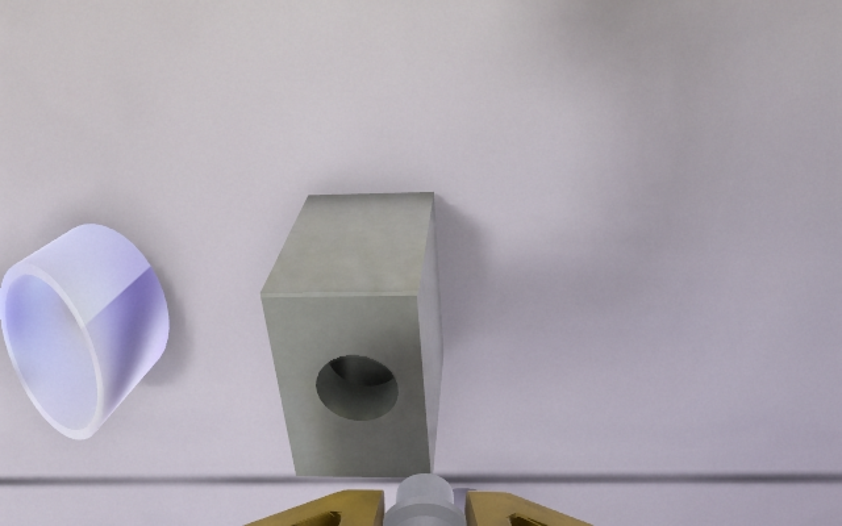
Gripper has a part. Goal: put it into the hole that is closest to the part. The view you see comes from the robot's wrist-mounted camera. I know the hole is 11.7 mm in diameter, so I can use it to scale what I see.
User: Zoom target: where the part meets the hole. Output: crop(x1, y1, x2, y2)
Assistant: crop(250, 196, 580, 526)
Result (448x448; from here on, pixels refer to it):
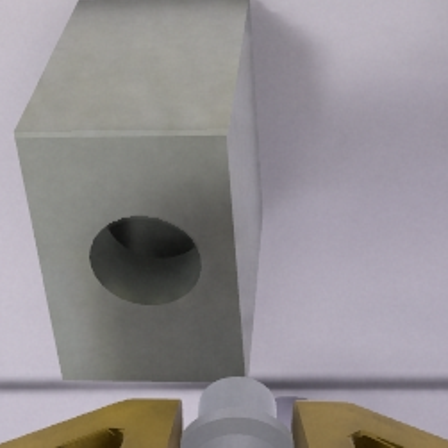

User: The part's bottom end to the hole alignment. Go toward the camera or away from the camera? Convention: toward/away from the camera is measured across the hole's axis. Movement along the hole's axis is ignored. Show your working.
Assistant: Leading end at x=237, y=406, hole at x=145, y=261
Gap along the axis ≈ 13.1 mm
Pushed straight in, it lands at x=246, y=313
Its miss has a component of 34.2 px away from the camera
Scale that way ≈ 7.31 px/mm
Offset = 34.2 / 7.31 = 4.7 mm
So: toward

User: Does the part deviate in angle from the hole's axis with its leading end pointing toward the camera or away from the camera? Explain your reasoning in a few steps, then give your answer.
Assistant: If it were straight, the part would be seen about 47° from end-on
It's seen about 43° from end-on
Its back end leans 47 - 43 = 4° toward the camera, so its leading end points away from the camera
So: away

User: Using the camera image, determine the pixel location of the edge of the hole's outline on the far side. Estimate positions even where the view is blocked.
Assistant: x=139, y=304

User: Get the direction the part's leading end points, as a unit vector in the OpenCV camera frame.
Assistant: [0.01, -0.44, 0.90]

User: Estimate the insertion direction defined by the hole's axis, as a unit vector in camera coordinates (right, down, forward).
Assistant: [0.08, -0.50, 0.86]
